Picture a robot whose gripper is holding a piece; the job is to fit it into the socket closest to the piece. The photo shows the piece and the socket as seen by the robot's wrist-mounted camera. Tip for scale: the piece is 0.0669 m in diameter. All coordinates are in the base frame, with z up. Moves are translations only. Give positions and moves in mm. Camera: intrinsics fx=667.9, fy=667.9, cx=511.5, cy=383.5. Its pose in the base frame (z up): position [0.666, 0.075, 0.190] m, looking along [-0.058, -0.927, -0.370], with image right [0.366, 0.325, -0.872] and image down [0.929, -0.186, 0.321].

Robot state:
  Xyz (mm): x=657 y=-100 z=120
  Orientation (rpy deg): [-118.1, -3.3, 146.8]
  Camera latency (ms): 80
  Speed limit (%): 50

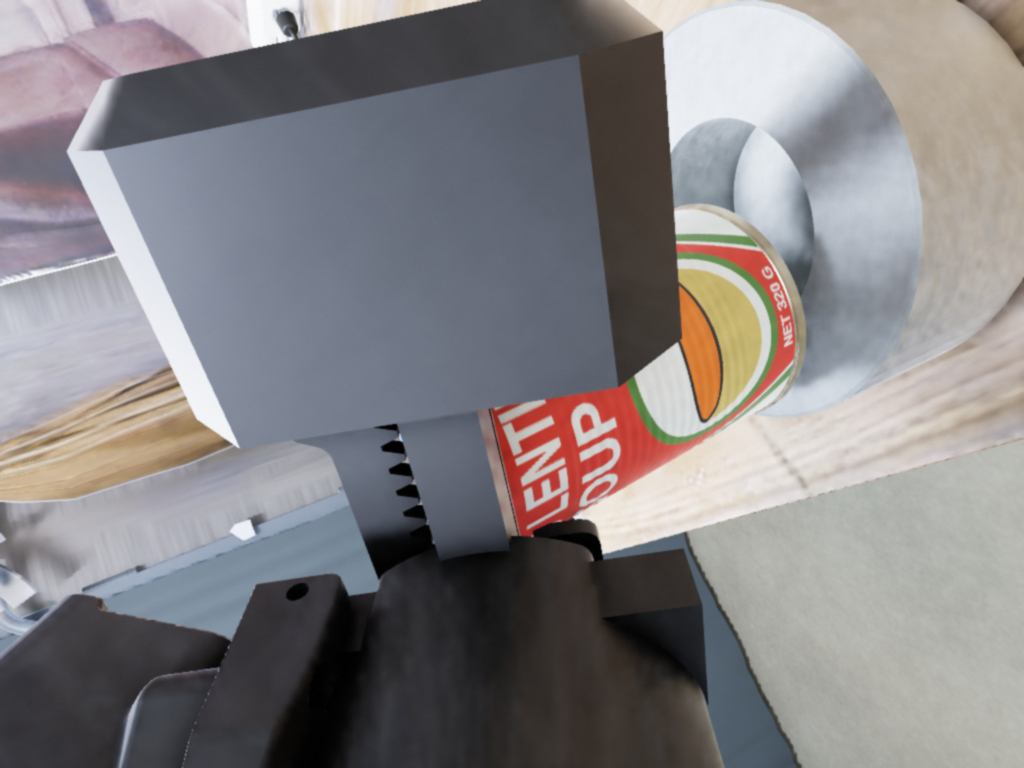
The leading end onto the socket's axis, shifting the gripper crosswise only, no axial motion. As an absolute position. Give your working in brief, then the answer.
Now at x=657 y=-100 z=120
Move by x=-23 y=0 z=0
x: 657 - 23 = 634
y: -100 + 0 = -100
z: 120 + 0 = 120
Final answer: x=634 y=-100 z=120
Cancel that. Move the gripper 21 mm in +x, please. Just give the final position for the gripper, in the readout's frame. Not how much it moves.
x=678 y=-100 z=120
